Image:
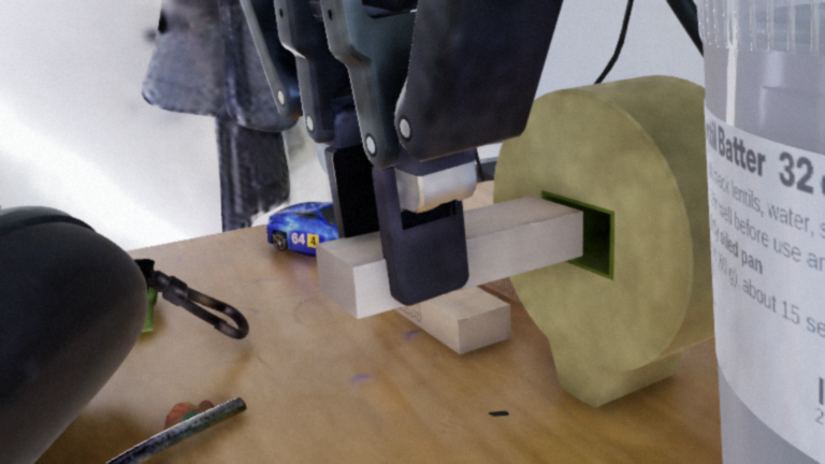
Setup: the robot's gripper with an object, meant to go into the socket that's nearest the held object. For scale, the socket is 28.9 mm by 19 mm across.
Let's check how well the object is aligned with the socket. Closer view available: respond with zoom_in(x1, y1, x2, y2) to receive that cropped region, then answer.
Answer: zoom_in(330, 70, 680, 420)
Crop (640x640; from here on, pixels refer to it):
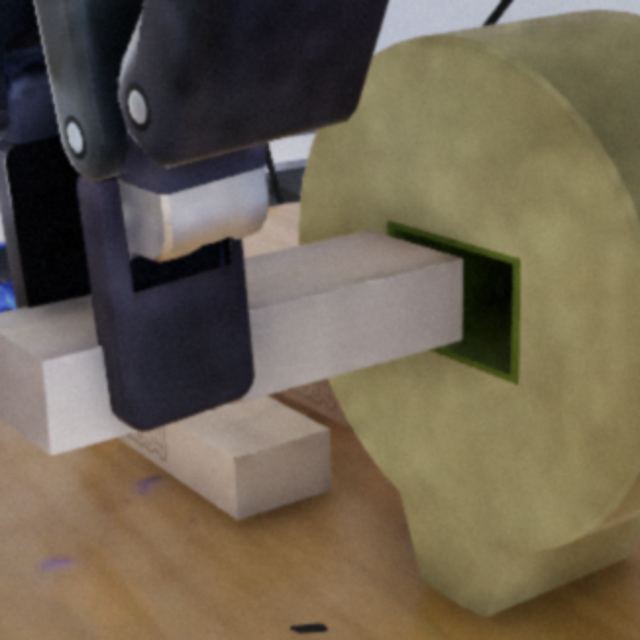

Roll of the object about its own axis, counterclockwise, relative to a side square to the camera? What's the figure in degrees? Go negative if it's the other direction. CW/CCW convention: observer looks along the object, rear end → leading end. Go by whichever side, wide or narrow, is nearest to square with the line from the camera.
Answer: -22

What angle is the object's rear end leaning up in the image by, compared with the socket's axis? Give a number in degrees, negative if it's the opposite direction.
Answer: 1

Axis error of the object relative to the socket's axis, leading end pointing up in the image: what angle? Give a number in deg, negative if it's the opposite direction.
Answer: -1

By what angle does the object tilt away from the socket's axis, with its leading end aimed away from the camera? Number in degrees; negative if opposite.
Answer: 0

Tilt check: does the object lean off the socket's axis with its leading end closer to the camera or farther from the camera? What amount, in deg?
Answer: 0°

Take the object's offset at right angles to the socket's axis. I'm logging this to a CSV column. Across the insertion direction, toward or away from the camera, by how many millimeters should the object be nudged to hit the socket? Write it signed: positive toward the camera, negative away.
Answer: 4.2
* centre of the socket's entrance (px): (450, 299)
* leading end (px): (414, 283)
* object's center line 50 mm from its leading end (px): (163, 346)
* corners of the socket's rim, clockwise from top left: (394, 228), (512, 263), (510, 375), (395, 330)
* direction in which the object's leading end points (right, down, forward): [0.86, -0.20, 0.46]
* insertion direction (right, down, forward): [0.86, -0.21, 0.46]
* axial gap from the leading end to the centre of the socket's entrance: 3.0 mm
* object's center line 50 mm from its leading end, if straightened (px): (163, 349)
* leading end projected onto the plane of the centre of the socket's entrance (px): (428, 279)
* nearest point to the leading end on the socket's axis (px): (436, 302)
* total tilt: 1°
